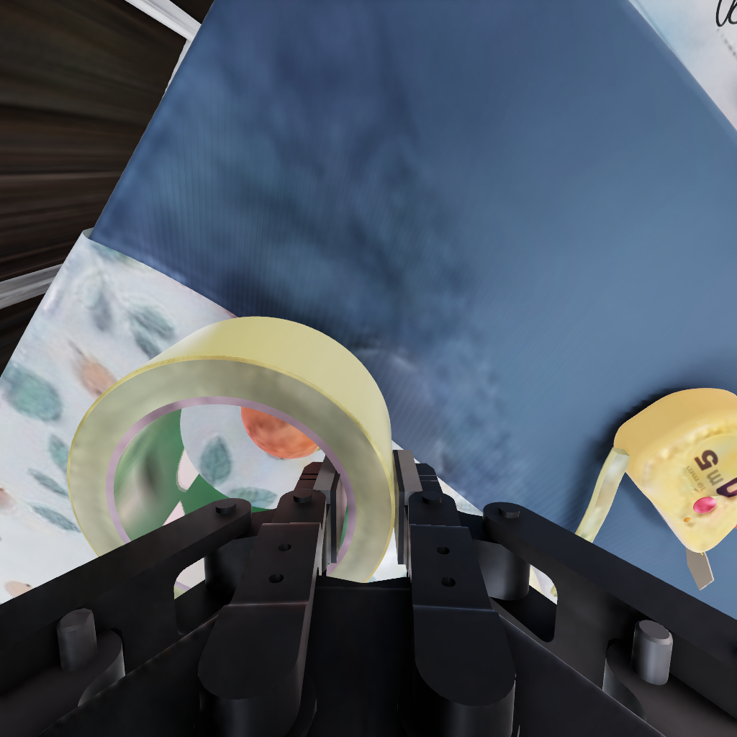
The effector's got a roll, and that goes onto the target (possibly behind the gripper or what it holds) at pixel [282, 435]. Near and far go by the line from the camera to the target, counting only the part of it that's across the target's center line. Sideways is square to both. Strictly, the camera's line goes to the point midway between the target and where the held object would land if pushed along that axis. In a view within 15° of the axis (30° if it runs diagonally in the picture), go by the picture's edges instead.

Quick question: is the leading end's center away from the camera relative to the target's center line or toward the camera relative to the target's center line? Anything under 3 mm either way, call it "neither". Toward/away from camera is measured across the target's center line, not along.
neither

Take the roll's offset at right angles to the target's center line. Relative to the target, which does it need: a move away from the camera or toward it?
away

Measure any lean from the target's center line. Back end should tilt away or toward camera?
away

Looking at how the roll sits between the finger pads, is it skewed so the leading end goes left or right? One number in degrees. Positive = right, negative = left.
0

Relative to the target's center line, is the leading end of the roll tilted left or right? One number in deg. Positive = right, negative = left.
2

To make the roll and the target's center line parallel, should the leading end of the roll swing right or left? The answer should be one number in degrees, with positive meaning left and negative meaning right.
2
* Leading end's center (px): [268, 436]
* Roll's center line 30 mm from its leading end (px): [247, 478]
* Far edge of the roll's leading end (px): [232, 527]
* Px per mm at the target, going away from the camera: 1.9
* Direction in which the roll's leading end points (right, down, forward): [0.02, -0.34, 0.94]
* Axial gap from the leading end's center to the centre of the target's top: 6 mm
